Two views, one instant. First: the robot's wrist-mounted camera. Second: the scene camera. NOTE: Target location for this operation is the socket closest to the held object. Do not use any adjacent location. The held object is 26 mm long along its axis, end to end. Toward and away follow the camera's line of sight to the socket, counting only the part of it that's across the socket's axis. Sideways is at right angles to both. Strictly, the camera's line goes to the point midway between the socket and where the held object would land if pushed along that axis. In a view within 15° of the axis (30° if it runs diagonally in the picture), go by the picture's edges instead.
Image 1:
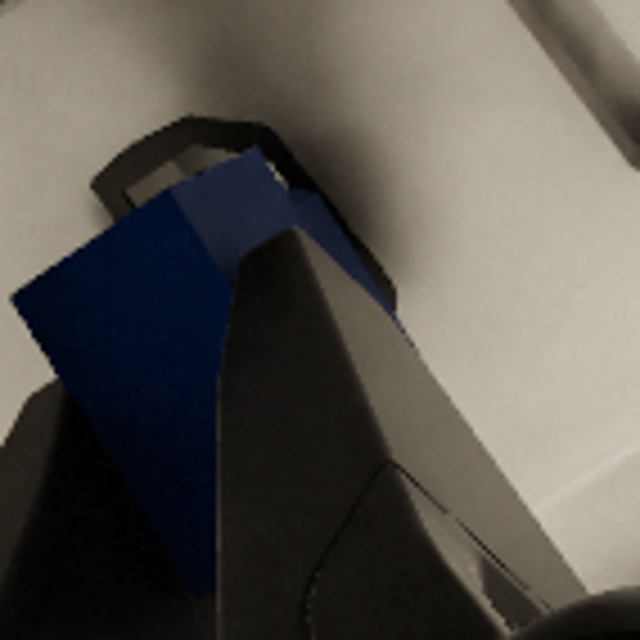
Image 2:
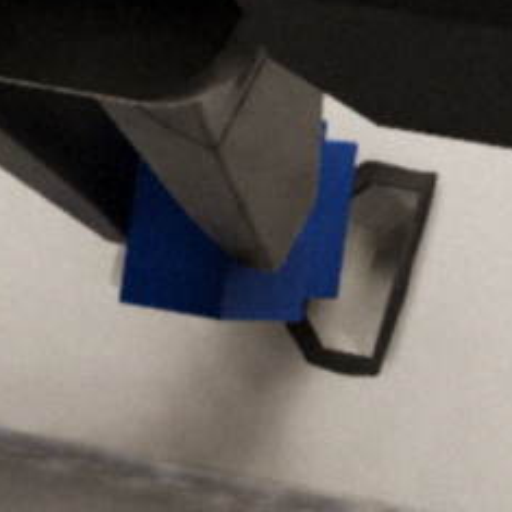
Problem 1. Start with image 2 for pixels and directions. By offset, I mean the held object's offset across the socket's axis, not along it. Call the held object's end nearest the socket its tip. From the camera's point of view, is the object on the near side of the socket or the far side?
The far side.
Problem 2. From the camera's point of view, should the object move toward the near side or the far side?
Toward the near side.
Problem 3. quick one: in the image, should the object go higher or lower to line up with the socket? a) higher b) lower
b
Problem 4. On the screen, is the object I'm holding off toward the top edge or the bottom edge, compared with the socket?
top
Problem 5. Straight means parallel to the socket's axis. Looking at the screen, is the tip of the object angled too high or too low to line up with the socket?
Too high
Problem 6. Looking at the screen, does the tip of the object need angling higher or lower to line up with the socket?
Lower
